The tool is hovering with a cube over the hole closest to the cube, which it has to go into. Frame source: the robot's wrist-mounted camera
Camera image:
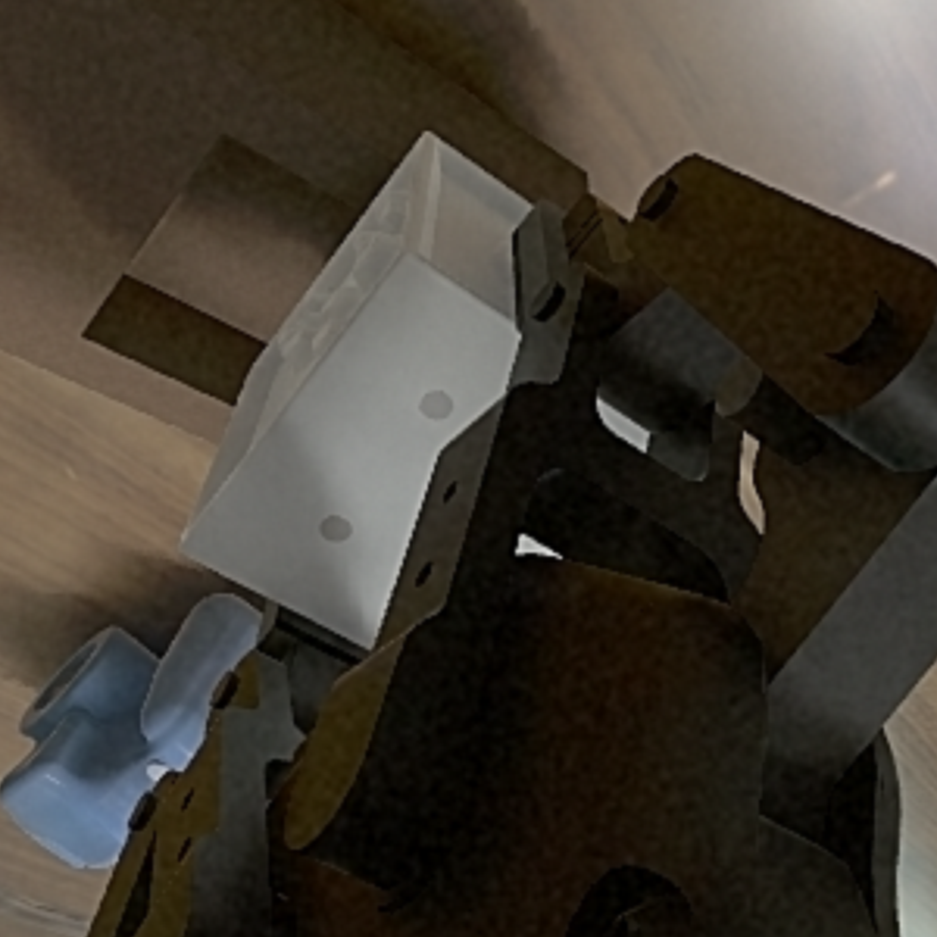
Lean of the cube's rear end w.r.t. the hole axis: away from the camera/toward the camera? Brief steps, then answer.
Leading end at (465, 337)
30 mm back along its center line: (461, 425)
If it were straight, that would be at (459, 466)
The difference has a component of 36.1 px toward the camera
At about 4.54 px/mm, that's 36.1 / 4.54 = 8.0 mm
Its rear end leans asin(8.0 / 30) = 15° that way, so its leading end points away from the camera
Answer: Toward
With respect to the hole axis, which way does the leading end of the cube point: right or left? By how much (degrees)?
Right, 2°
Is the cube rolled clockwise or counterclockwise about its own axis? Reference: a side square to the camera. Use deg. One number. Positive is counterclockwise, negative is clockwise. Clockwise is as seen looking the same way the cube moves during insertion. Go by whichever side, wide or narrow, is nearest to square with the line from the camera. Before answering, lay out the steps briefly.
Across its leading end, its midline runs from (334, 253) to (584, 414)
Square to the camera, that would run from (309, 331) to (616, 344)
So it's rolled about 33° clockwise
Answer: -33
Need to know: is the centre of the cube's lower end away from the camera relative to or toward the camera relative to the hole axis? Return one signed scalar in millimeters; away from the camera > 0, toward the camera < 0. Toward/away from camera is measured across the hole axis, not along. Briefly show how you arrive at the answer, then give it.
Leading end at (465, 337), hole at (288, 314)
Gap along the axis ≈ 11.6 mm
Pushed straight in, it lands at (467, 295)
Its miss has a component of 42.8 px toward the camera
Scale that way ≈ 4.19 px/mm
Offset = 42.8 / 4.19 = 10.2 mm
Answer: -10.2
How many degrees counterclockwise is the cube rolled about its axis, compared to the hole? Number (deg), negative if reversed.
0
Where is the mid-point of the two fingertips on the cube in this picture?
(466, 399)
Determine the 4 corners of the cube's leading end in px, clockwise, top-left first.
(426, 128), (678, 308), (498, 513), (250, 368)
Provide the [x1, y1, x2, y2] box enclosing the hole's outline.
[79, 131, 498, 455]
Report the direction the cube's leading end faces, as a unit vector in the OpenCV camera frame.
[-0.09, -0.44, 0.89]
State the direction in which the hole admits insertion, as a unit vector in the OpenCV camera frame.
[-0.06, -0.66, 0.75]
